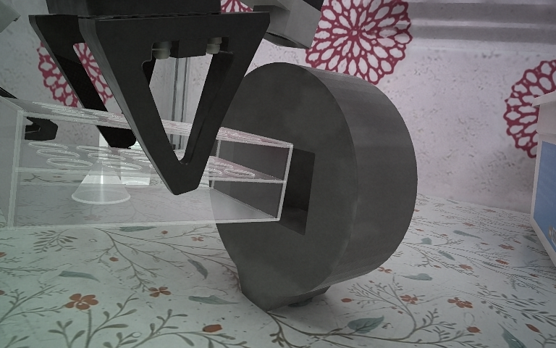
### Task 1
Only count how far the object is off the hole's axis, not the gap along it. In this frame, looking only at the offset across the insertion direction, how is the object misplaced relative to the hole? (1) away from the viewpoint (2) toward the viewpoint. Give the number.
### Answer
1
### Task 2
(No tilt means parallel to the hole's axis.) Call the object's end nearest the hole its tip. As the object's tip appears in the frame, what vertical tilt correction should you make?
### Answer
Tip tilted up
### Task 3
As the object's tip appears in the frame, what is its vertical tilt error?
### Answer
Tip tilted down
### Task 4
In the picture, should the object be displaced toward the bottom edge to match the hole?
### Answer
Yes
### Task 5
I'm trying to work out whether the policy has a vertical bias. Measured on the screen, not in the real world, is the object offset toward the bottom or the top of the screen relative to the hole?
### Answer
Top
